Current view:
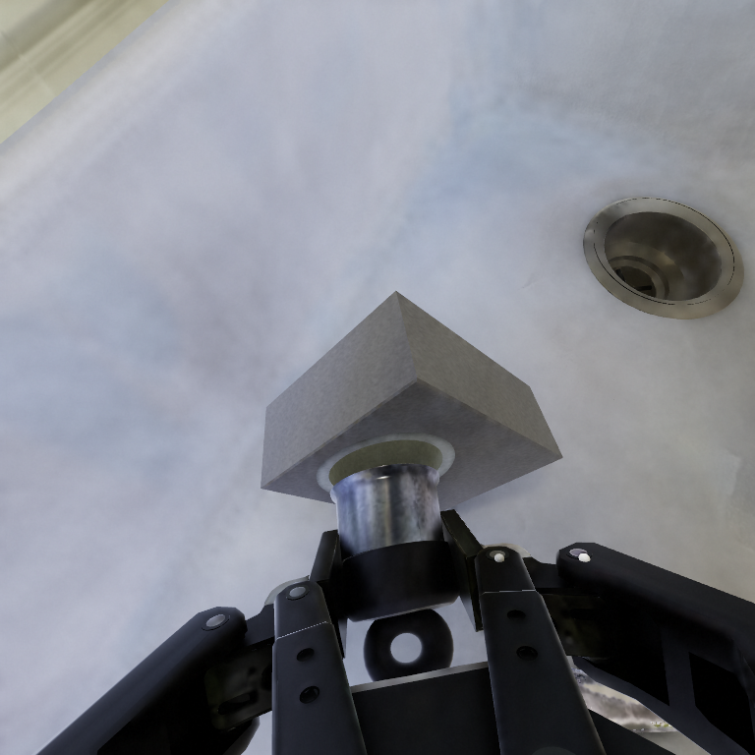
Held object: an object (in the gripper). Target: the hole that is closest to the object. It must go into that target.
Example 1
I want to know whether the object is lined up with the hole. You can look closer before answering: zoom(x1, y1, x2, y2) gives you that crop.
zoom(240, 340, 610, 710)
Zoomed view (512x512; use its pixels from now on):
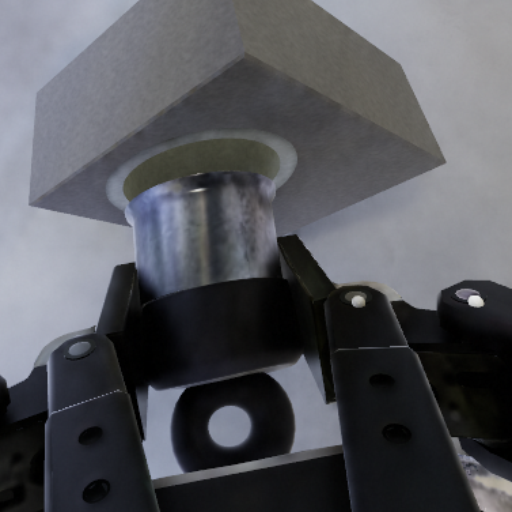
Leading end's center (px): (200, 202)
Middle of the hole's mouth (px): (202, 179)
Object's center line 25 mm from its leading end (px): (214, 300)
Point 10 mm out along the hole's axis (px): (207, 215)
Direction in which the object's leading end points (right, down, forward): [-0.12, -0.81, 0.58]
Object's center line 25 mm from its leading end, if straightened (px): (214, 299)
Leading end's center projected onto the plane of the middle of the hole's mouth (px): (198, 190)
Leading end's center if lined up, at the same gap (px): (203, 192)
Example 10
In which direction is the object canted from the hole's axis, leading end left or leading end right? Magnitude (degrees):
0.2° right
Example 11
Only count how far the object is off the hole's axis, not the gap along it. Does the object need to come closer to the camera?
Yes.
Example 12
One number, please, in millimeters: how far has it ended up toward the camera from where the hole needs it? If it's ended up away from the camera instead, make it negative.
-6.6 mm
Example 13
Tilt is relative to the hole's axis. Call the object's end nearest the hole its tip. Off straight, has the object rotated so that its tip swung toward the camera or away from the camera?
Toward the camera
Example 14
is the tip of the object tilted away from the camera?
no
